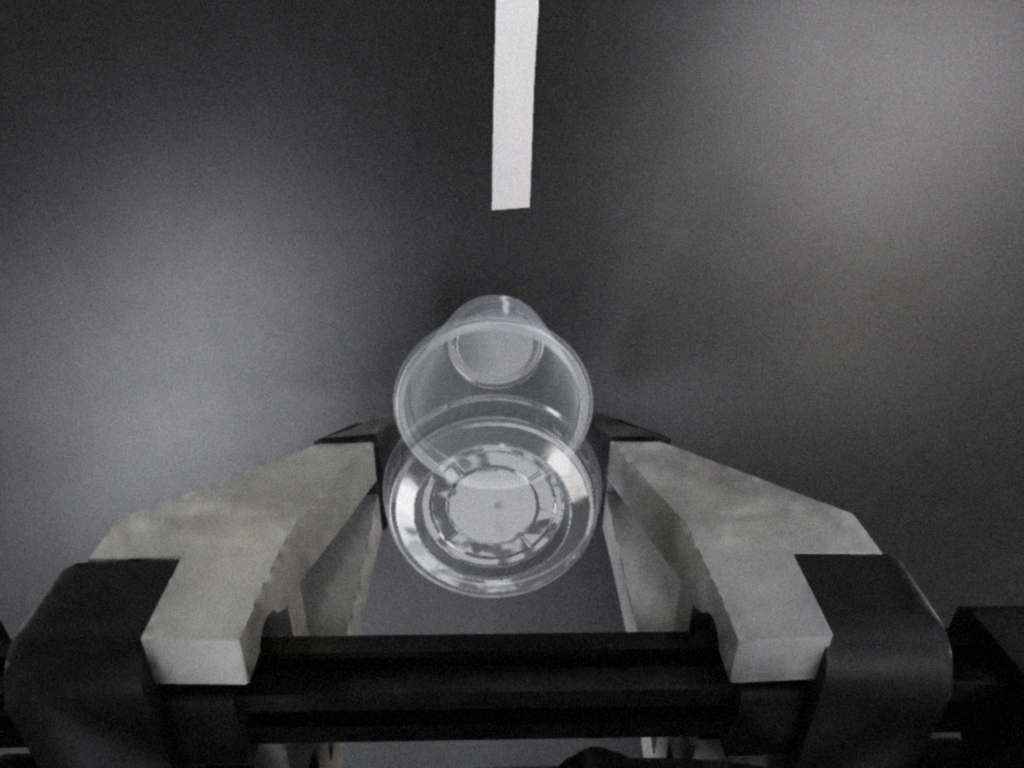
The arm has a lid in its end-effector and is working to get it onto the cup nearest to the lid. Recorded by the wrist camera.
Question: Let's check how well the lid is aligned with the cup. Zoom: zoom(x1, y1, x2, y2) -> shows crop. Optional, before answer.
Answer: zoom(280, 190, 790, 700)
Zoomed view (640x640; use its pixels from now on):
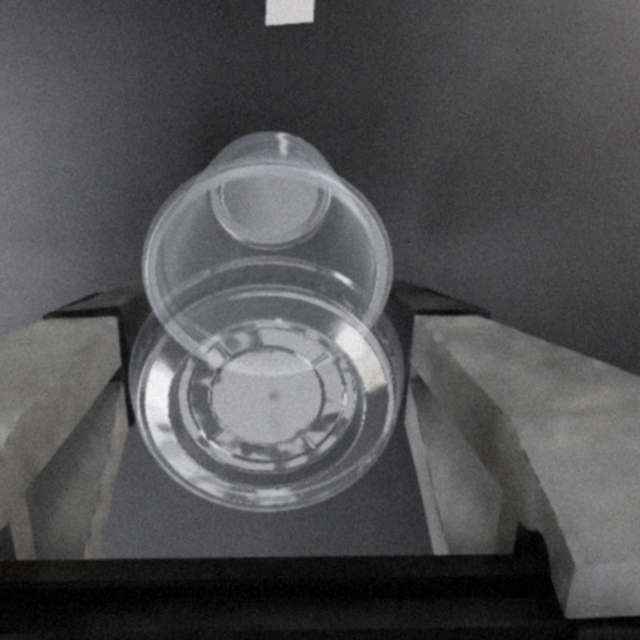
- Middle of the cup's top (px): [267, 276]
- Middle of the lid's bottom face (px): [267, 382]
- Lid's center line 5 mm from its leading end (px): [267, 398]
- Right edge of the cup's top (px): [394, 280]
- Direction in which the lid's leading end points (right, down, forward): [-0.02, -0.37, 0.93]
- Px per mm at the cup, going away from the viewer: 5.0
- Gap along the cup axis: 9.8 mm
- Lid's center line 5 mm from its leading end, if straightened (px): [266, 401]

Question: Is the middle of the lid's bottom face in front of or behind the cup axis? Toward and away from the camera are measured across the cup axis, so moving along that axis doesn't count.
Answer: Behind

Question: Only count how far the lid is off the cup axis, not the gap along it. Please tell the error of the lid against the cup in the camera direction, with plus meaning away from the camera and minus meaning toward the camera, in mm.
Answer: +15.2 mm

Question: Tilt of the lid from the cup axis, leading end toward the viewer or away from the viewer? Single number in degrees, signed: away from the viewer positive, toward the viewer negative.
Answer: 6

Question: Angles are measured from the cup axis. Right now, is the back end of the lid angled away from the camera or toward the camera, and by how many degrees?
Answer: Toward the camera, 6 degrees
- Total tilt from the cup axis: 6°
